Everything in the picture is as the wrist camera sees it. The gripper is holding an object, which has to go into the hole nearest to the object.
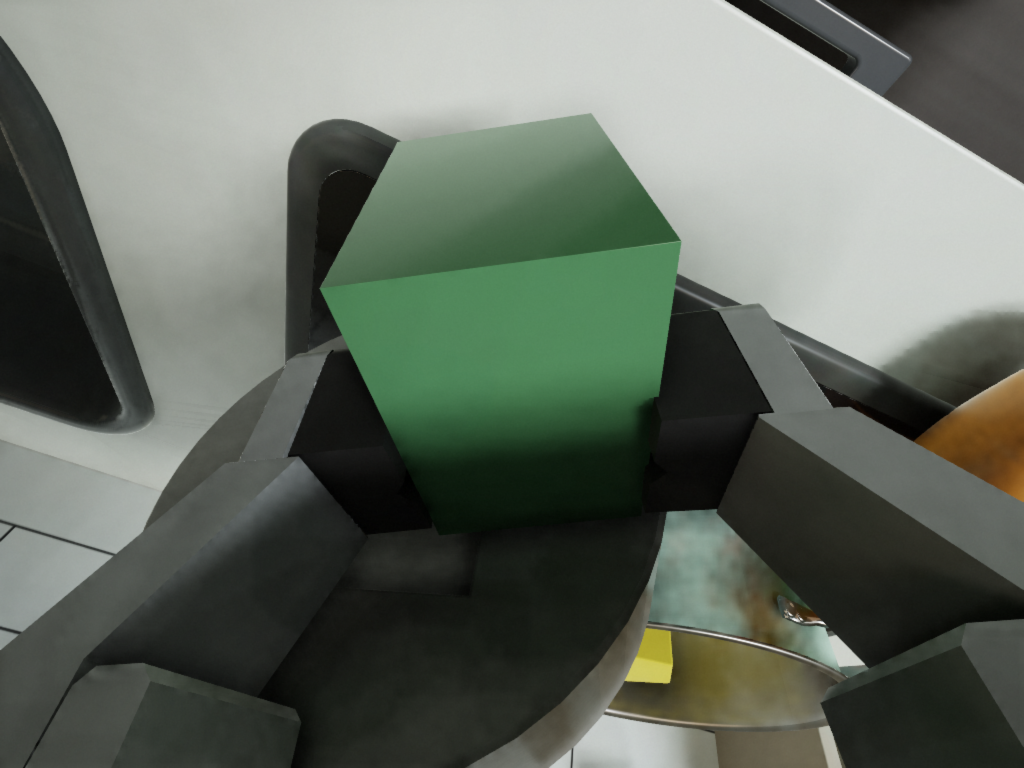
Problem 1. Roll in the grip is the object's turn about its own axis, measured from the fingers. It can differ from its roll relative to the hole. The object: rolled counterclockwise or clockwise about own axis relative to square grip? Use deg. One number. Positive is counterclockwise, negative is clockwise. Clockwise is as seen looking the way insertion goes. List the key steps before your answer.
Across its leading end, its midline runs from (448, 427) to (611, 409)
Square in the fingers, that would run from (449, 425) to (612, 410)
So it's rolled about 2° counterclockwise
Answer: 2
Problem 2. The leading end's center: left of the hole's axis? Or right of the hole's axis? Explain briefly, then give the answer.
Leading end at (529, 418), hole at (400, 452)
Gap along the axis ≈ 1.3 mm
Pushed straight in, it lands at (530, 423)
Its miss has a component of 132.3 px right
Scale that way ≈ 6.25 px/mm
Offset = 132.3 / 6.25 = 21.2 mm
Answer: Right
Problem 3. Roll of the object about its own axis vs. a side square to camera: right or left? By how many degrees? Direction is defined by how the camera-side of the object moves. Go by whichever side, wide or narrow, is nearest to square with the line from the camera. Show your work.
Across its leading end, its midline runs from (448, 427) to (611, 409)
Square to the camera, that would run from (448, 429) to (610, 406)
So it's rolled about 2° left
Answer: Left, 2°
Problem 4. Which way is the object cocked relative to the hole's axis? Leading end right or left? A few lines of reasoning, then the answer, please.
Leading end at (529, 418)
30 mm back along its center line: (503, 241)
If it were straight, that would be at (496, 243)
The difference has a component of 7.5 px right
At about 8.65 px/mm, that's 7.5 / 8.65 = 0.9 mm
Its tail end leans asin(0.9 / 30) = 2° that way, so its leading end points left
Answer: Left
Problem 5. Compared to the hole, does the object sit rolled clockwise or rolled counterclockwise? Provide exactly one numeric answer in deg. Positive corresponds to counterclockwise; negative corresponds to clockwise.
9
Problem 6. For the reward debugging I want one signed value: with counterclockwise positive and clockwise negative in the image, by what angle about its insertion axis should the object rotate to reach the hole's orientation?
-9°
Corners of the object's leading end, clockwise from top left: (455, 353), (591, 337), (641, 516), (439, 535)
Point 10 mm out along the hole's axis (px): (377, 410)
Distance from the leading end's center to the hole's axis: 21.5 mm
